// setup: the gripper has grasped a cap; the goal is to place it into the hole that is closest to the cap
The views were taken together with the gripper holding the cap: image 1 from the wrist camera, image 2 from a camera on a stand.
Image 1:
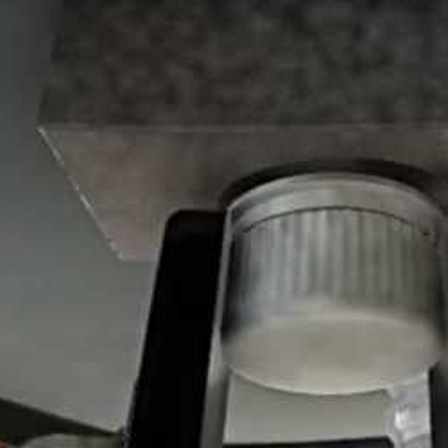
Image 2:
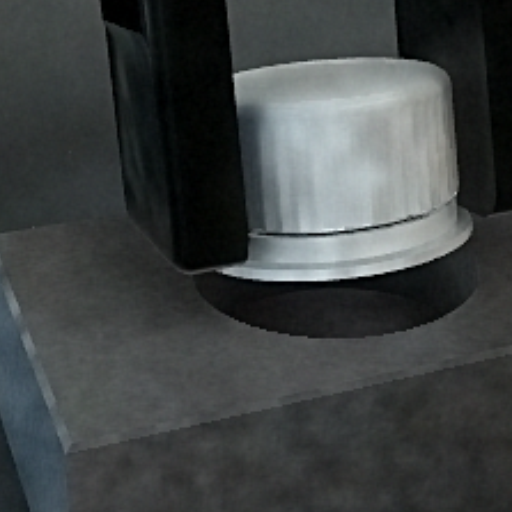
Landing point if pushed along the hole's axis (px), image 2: x=334, y=269
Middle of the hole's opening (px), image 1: x=336, y=209
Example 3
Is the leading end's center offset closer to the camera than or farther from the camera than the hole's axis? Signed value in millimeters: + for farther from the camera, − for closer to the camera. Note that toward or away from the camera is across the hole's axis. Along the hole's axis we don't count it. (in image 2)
-0.7
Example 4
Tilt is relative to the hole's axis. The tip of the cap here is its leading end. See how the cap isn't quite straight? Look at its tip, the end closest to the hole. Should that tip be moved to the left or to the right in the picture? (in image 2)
Left
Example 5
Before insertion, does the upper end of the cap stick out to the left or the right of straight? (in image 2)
left
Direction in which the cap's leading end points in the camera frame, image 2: [0.08, 0.99, 0.09]
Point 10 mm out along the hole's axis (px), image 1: x=337, y=287
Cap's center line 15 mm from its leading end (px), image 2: x=321, y=92
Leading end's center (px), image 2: x=334, y=241
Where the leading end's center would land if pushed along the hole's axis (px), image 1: x=331, y=211
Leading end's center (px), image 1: x=332, y=234
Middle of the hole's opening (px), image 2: x=336, y=265
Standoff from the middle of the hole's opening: 3.0 mm
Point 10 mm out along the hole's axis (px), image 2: x=337, y=173
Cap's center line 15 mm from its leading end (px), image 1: x=330, y=347
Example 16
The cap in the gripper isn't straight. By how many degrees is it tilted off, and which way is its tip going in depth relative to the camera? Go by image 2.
9°, tip toward the camera
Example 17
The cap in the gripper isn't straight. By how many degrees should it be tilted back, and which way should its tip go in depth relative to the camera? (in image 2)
9°, tip away from the camera
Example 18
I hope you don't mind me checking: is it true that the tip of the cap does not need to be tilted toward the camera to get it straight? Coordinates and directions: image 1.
No
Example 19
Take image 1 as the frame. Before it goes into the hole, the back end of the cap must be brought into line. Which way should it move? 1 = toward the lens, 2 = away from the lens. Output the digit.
2
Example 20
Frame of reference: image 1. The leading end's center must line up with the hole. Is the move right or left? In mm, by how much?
Right, 0.5 mm
